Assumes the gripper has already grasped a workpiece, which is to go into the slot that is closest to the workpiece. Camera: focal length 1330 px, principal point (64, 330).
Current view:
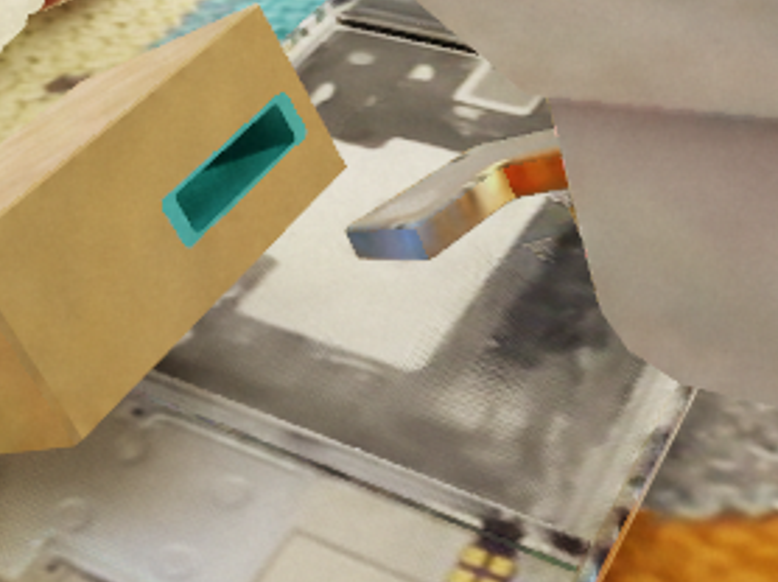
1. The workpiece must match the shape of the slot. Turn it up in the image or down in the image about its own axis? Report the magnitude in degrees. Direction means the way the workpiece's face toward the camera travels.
6° down

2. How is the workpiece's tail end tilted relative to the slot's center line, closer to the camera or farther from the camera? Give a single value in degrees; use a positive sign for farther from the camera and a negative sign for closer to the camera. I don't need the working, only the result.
-12

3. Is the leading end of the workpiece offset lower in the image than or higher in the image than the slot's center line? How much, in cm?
0.8 cm lower

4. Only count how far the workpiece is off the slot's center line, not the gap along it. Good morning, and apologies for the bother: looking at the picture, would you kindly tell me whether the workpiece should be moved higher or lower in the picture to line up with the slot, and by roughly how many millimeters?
Higher, by 8 mm

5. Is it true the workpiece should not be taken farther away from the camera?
No

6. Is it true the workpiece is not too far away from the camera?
Yes

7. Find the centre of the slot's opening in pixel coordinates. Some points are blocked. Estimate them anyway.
(237, 166)

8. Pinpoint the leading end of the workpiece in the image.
(404, 206)

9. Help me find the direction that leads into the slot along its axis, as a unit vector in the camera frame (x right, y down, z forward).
[-0.61, 0.14, 0.78]

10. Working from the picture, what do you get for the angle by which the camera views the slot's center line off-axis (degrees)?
48

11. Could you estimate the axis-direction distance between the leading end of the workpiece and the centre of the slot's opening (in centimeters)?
2.1

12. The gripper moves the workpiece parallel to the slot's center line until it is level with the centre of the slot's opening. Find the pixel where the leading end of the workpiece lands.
(224, 252)

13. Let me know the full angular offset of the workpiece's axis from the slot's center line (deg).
13
